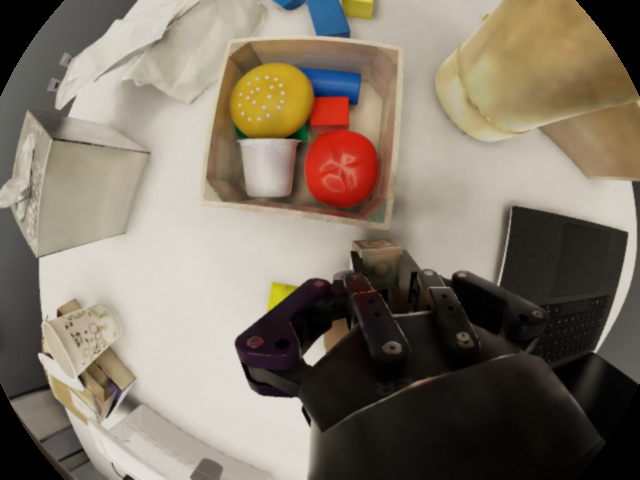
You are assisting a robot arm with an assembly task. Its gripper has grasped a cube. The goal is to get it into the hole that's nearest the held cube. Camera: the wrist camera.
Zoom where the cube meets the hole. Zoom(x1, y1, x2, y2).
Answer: zoom(330, 220, 440, 330)
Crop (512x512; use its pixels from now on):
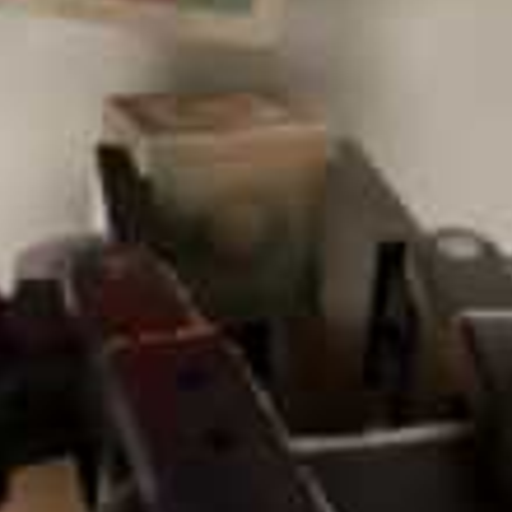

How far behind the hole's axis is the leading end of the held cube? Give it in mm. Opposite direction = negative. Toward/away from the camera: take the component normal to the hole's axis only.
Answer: 8.0

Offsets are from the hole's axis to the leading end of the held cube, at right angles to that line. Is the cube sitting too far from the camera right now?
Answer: Yes

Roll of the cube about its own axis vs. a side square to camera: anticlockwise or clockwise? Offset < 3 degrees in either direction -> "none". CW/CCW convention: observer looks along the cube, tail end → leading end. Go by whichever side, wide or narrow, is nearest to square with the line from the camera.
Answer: Anticlockwise

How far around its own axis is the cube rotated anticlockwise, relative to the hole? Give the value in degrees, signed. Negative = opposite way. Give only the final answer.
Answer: 9

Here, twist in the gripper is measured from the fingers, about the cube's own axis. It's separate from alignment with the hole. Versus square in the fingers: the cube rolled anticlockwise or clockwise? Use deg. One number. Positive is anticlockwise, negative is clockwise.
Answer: 7

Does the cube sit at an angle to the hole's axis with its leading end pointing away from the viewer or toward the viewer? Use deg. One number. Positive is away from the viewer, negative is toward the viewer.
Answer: 1

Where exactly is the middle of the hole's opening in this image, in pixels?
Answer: (191, 347)

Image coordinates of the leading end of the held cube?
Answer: (210, 289)

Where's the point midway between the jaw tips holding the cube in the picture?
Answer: (222, 199)

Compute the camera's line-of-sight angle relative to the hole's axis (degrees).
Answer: 67 degrees

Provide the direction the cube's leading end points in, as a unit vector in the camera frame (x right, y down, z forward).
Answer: [0.04, 0.98, 0.19]

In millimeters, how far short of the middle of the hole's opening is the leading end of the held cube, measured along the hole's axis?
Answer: 6.4 mm

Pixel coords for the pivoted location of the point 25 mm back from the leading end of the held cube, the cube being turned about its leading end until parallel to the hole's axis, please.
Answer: (212, 134)

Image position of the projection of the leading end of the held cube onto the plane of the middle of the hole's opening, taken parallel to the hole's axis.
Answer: (209, 327)
